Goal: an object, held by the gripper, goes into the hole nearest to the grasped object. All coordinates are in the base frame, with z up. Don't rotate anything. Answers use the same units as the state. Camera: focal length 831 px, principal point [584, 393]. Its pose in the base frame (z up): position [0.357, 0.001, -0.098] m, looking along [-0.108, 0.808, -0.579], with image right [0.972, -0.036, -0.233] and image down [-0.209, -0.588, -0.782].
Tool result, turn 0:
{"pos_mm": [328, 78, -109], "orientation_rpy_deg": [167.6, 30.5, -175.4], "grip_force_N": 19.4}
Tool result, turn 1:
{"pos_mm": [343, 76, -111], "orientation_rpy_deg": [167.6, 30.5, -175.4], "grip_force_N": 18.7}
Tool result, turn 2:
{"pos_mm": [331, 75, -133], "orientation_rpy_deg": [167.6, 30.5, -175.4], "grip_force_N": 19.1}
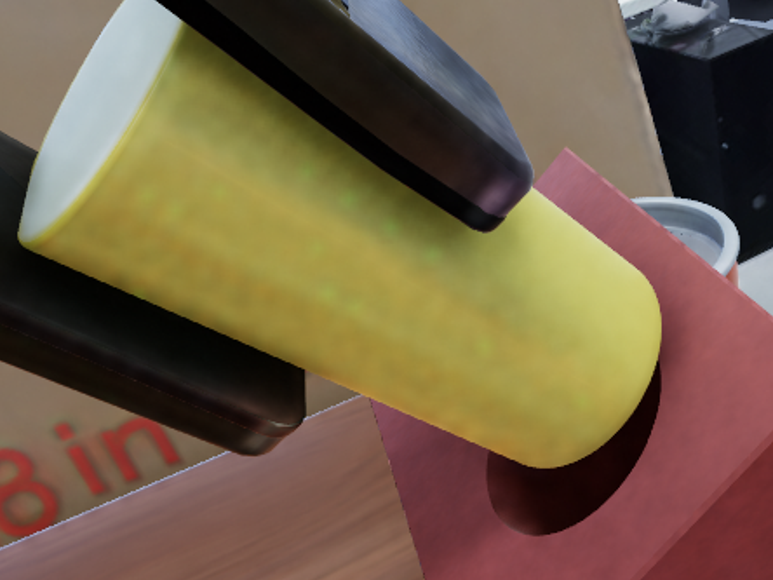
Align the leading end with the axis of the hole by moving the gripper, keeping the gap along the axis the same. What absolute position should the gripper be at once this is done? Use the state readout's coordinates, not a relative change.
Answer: [327, 70, -136]
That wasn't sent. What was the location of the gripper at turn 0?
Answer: [328, 78, -109]
